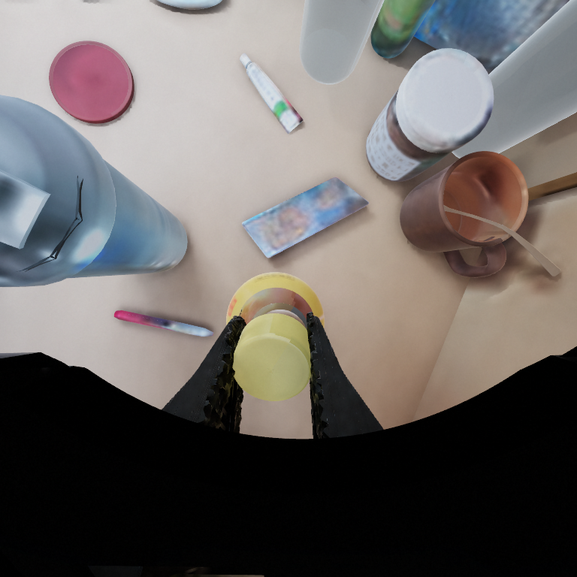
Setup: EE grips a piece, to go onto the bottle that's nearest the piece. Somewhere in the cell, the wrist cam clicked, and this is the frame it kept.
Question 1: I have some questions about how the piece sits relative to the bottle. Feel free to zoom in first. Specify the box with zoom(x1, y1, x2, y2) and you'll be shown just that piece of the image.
zoom(210, 290, 330, 410)
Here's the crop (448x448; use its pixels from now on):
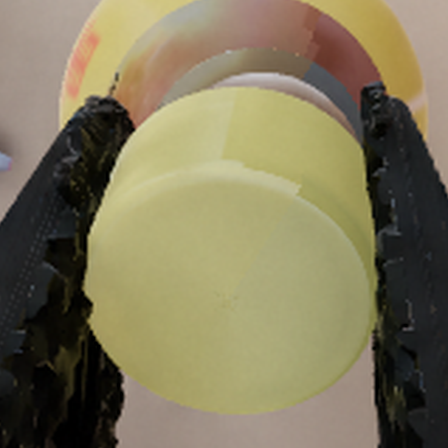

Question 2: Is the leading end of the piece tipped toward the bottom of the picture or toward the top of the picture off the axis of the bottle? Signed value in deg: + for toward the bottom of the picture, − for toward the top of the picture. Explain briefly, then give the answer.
Leading end at (245, 207)
10 mm back along its center line: (235, 260)
If it were straight, that would be at (249, 230)
The difference has a component of 31.2 px toward the bottom of the picture
At about 9.59 px/mm, that's 31.2 / 9.59 = 3.3 mm
Its back end leans asin(3.3 / 10) = 19° that way, so its leading end points toward the top of the picture
Answer: -19

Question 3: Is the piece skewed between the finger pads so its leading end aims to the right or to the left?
Right

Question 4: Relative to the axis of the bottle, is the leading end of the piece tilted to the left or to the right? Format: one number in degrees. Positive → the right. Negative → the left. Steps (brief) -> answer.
Leading end at (245, 207)
10 mm back along its center line: (235, 260)
If it were straight, that would be at (249, 230)
The difference has a component of 14.3 px to the left
At about 9.73 px/mm, that's 14.3 / 9.73 = 1.5 mm
Its back end leans asin(1.5 / 10) = 9° that way, so its leading end points to the right
Answer: 9

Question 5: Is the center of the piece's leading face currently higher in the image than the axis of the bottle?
Yes

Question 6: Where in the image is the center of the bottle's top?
(264, 184)

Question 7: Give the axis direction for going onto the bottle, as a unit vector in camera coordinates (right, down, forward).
[-0.09, -0.03, 1.00]

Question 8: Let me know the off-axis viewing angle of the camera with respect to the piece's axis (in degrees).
33

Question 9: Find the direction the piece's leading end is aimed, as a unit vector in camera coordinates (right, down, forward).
[0.06, -0.35, 0.93]

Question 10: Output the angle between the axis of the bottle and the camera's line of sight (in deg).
13

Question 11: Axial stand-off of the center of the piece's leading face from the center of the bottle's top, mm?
Unclear from nearly end-on: probably 13 to 28 mm. A side view would help.
